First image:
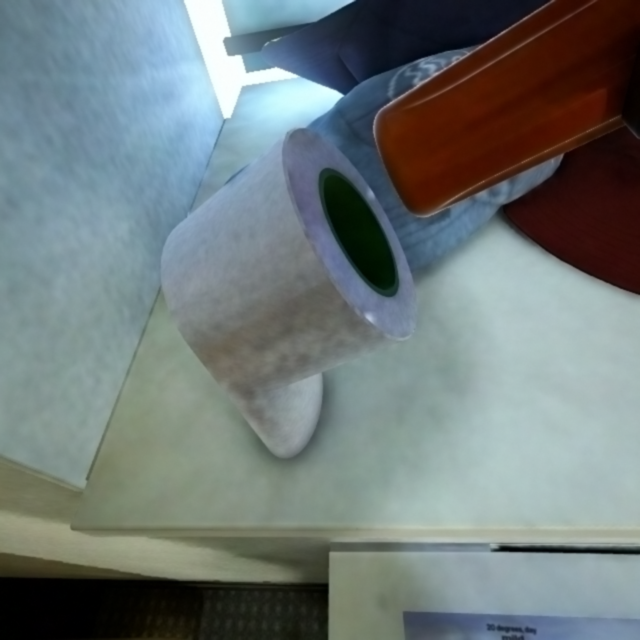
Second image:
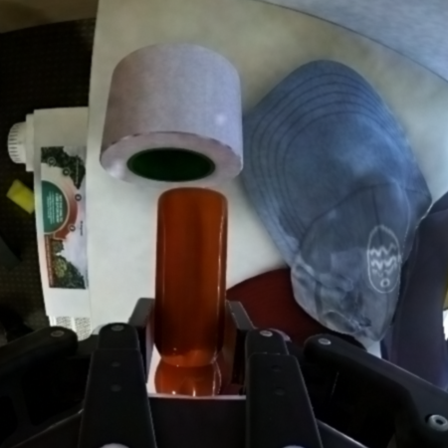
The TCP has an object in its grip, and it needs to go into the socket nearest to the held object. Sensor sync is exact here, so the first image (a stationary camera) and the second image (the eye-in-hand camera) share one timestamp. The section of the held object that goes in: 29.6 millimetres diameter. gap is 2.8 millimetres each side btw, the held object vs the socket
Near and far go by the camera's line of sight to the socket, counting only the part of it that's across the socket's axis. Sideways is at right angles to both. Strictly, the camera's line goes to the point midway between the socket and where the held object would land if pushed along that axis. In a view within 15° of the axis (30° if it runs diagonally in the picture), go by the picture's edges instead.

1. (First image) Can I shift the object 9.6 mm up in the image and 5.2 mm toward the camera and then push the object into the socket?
No. That move goes the wrong way. Tilt the object's tail end 4° up in the image and 4° toward the camera, pivoting on its leading end. Shift the object 9.6 mm down in the image and 5.2 mm toward the camera. Then guide it straight in.
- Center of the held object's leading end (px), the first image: [392, 171]
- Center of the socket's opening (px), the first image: [362, 232]
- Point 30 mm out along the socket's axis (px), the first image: [469, 170]
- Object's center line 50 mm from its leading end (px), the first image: [612, 51]
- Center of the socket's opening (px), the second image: [171, 166]
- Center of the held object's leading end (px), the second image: [193, 192]
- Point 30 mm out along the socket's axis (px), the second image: [167, 232]
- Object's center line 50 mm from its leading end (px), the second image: [189, 311]
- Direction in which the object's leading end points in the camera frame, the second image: [0.03, -0.99, -0.10]
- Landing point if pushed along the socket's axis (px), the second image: [194, 163]
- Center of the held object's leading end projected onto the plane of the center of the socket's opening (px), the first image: [350, 198]
